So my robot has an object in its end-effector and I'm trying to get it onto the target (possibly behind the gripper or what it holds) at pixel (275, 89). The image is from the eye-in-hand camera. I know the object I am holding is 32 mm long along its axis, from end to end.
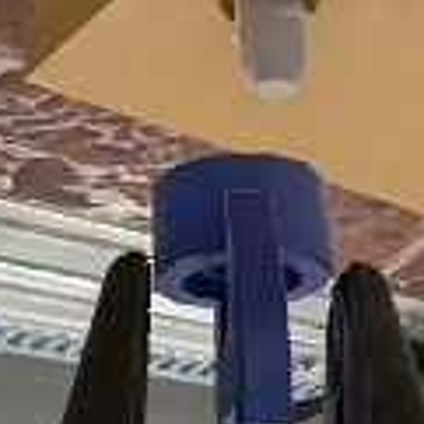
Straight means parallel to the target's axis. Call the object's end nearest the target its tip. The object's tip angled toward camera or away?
toward
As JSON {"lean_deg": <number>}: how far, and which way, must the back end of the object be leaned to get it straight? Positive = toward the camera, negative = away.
{"lean_deg": 3}
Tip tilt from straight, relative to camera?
3° toward the camera.
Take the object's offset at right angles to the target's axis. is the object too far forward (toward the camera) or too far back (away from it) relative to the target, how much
too far forward, 4.3 mm
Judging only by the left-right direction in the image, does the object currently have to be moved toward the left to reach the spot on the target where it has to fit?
No
